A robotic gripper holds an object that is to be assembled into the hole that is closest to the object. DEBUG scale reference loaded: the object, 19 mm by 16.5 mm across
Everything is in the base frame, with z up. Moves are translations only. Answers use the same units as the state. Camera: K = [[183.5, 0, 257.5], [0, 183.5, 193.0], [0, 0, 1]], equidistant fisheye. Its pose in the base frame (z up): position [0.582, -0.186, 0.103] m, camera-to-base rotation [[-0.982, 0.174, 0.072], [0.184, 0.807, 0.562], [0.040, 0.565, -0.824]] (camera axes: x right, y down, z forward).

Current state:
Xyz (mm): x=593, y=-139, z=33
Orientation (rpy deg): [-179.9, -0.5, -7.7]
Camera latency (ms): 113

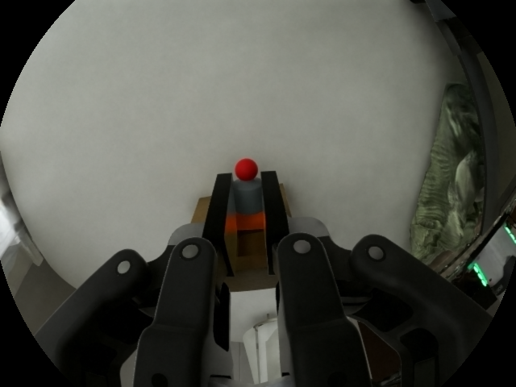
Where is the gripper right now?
x=593, y=-139, z=33
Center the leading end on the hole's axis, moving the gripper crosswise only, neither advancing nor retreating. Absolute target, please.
x=593, y=-139, z=38
